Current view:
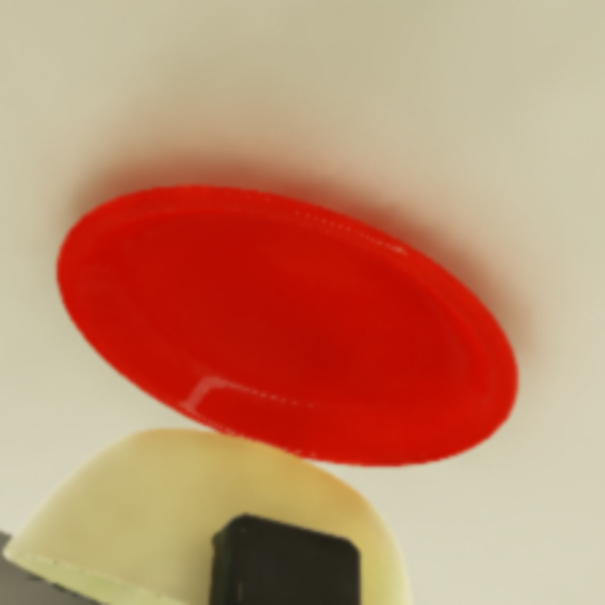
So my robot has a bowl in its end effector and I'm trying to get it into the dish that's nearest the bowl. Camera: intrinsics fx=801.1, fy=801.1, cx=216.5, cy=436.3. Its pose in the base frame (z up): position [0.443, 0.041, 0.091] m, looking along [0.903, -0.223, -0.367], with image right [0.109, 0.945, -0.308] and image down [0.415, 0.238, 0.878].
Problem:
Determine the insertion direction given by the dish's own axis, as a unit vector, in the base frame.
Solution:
[0.00, 0.00, -1.00]
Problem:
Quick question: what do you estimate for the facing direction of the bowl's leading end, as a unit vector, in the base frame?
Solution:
[-0.08, 0.03, -1.00]
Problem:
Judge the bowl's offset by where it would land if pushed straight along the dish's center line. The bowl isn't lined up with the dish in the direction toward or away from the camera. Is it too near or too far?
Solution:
Too far
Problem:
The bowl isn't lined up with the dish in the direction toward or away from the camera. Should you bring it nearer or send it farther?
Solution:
Nearer
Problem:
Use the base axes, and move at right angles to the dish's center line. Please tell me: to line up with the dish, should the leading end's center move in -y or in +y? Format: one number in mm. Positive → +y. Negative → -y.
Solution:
-4.2
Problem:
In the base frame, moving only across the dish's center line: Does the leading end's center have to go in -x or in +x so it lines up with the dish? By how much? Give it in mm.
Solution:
-x, 4.5 mm
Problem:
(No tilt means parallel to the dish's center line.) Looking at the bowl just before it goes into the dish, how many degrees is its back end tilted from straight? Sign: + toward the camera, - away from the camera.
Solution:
-5°
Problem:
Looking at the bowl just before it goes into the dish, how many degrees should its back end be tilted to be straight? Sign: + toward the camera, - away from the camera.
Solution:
+5°
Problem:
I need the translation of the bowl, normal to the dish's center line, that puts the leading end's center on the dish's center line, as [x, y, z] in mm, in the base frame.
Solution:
[-4.5, -4.2, 0.0]
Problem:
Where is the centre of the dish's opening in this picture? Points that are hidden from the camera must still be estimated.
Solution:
(271, 354)
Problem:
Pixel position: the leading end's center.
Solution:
(261, 464)
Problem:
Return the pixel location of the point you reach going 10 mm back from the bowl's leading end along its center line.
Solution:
(245, 510)
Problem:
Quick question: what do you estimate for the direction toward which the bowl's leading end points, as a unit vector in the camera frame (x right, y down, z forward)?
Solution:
[0.32, -0.90, 0.28]
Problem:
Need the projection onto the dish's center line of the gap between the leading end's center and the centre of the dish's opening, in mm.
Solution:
22.8 mm
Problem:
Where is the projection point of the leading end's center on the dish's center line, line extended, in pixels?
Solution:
(239, 450)
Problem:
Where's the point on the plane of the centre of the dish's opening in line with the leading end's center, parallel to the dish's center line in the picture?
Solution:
(291, 369)
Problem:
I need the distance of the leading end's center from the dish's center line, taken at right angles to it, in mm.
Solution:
6.2 mm
